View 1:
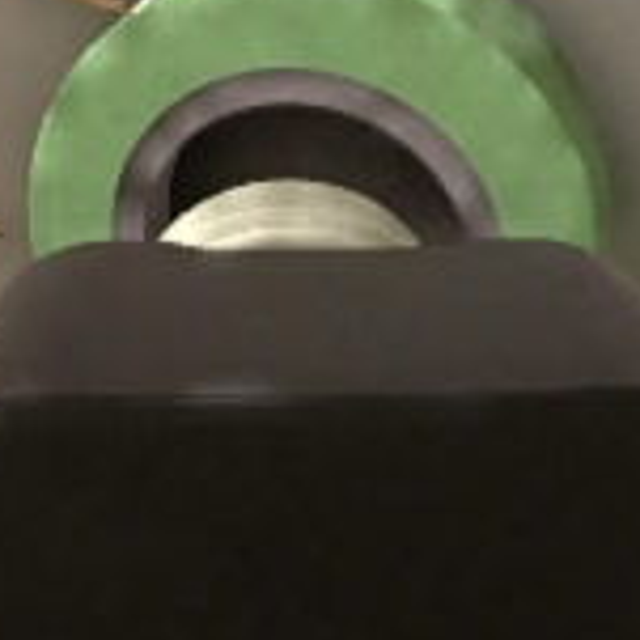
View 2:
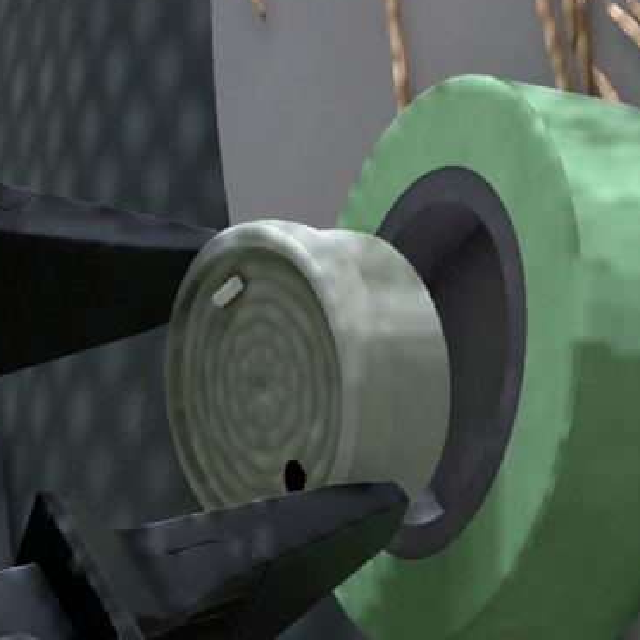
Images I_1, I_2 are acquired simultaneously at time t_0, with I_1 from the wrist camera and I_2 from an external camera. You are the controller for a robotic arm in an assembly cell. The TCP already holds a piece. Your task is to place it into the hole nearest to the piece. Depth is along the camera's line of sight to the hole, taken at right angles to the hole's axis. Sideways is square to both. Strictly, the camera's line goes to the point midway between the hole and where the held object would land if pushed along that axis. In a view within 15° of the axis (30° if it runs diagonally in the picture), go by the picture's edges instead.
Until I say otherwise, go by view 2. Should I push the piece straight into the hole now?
No. Swing the piece's rear end 10° toward the top of the picture and 12° to the far side, pivoting on its leading end. Move the piece 4.1 mm toward the top of the picture and 3.4 mm to the near side. Then push it straight in.
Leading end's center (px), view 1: [287, 320]
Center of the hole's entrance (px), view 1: [302, 259]
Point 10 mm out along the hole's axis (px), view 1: [287, 289]
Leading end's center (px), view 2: [356, 378]
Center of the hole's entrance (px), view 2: [426, 361]
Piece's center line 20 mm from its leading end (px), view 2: [252, 387]
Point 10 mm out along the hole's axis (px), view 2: [370, 353]
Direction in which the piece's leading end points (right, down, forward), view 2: [0.75, -0.05, 0.65]
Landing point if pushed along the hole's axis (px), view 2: [413, 385]
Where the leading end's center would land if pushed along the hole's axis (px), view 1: [303, 288]
